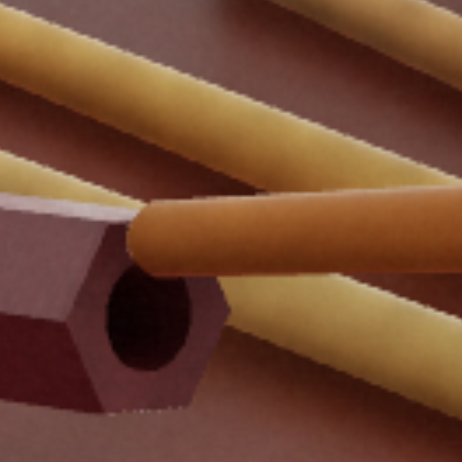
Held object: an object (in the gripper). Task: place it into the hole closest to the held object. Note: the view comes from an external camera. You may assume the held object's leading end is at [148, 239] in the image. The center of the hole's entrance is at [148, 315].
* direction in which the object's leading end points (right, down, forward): [-0.54, 0.04, 0.84]
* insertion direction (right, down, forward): [-0.61, -0.07, 0.79]
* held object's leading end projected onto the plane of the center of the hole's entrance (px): [122, 236]
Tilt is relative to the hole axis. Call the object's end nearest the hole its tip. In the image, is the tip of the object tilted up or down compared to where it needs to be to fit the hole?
down
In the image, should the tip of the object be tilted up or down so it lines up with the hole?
up
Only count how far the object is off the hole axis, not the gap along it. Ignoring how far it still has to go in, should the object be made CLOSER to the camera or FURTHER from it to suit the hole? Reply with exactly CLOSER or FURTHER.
FURTHER
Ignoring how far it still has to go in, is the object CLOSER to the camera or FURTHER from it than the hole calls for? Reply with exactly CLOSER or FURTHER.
CLOSER
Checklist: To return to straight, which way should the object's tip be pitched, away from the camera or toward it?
The tip should be pitched 6° toward the camera.
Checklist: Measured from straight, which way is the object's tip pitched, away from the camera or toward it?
The tip is pitched 6° away from the camera.
